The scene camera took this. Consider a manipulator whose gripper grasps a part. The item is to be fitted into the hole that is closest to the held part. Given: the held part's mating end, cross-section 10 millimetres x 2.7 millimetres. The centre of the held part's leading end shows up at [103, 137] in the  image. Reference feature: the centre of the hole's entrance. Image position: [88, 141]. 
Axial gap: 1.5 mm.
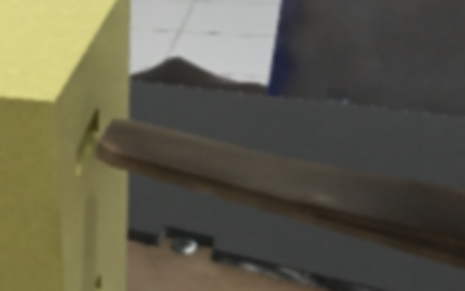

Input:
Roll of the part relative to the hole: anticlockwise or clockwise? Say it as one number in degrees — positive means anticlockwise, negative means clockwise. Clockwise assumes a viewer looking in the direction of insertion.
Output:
-7

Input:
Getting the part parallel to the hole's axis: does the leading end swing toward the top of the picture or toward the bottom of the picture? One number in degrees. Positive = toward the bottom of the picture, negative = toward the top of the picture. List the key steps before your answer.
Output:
Leading end at [103, 137]
30 mm back along its center line: [375, 201]
If it were straight, that would be at [384, 168]
The difference has a component of 34.0 px toward the bottom of the picture
At about 9.1 px/mm, that's 34.0 / 9.1 = 3.7 mm
Its rear end leans asin(3.7 / 30) = 7° that way, so its leading end points toward the top of the picture
Answer: +7

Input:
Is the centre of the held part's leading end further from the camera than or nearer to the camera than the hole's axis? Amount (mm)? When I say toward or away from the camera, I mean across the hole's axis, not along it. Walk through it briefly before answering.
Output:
Leading end at [103, 137], hole at [88, 141]
Gap along the axis ≈ 1.5 mm
Pushed straight in, it lands at [92, 136]
Its miss has a component of 3.5 px further from the camera
Scale that way ≈ 1.66 px/mm
Offset = 3.5 / 1.66 = 2.1 mm
Answer: 2.1 mm further

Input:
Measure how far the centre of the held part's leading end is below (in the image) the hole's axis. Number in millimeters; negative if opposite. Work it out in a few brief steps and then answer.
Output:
Leading end at [103, 137], hole at [88, 141]
Gap along the axis ≈ 1.5 mm
Pushed straight in, it lands at [92, 136]
Its miss has a component of 5.6 px toward the top of the picture
Scale that way ≈ 7.54 px/mm
Offset = 5.6 / 7.54 = 0.7 mm
Answer: -0.7
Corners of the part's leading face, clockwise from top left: [113, 116], [110, 130], [92, 159], [95, 144]
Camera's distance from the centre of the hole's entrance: 8.1 cm
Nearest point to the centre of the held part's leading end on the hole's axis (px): [99, 142]
